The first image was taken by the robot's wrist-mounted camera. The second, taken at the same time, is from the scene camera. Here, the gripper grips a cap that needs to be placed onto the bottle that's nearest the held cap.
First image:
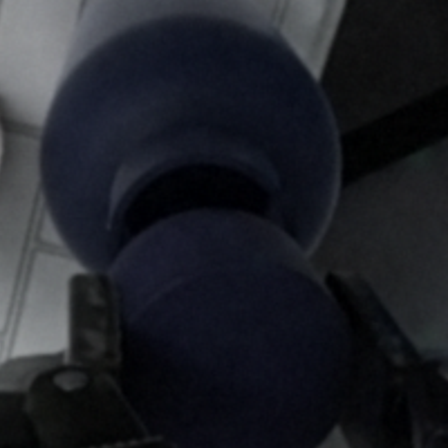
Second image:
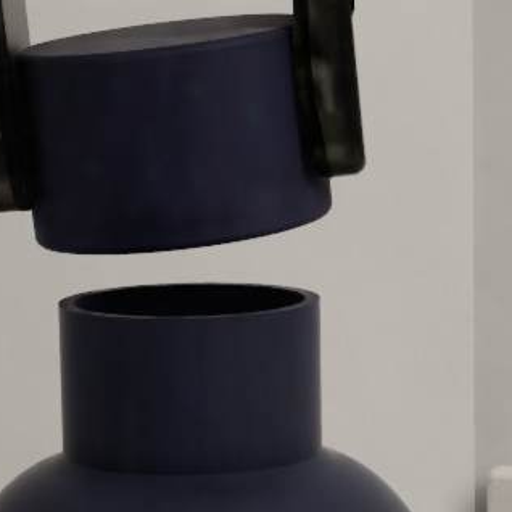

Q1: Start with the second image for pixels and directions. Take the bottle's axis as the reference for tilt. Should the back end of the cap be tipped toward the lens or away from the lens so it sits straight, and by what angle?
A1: Away from the lens, 2°

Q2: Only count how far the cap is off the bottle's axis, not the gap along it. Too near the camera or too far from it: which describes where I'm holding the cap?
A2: Too far from it.

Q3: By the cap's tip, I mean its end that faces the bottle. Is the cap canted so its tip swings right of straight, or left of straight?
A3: Right
